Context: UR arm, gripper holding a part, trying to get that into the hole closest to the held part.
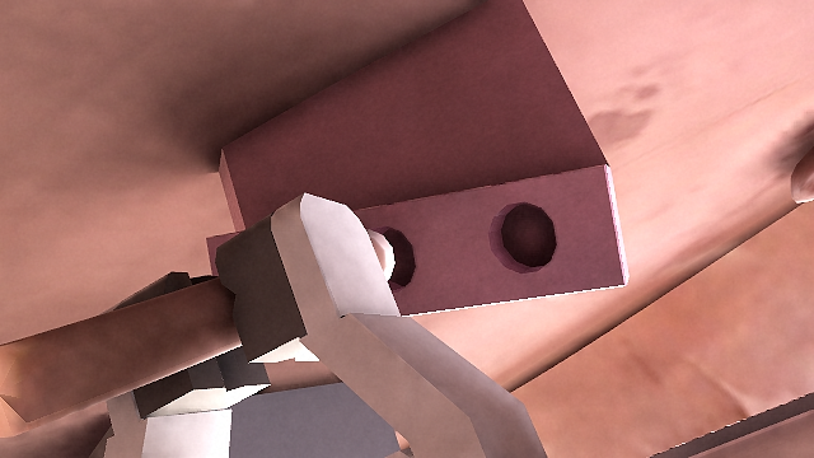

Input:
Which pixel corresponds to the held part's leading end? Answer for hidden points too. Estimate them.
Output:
[367, 259]

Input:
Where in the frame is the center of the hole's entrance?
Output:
[384, 260]

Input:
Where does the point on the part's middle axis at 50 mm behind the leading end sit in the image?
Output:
[230, 287]

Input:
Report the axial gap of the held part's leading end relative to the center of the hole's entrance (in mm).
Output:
11.3 mm

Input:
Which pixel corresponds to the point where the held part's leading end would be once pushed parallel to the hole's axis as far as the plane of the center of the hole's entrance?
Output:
[384, 255]

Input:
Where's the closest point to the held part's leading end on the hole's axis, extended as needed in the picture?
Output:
[366, 264]

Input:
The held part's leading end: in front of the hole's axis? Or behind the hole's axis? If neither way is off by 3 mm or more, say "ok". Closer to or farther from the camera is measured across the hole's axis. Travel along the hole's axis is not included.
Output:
ok
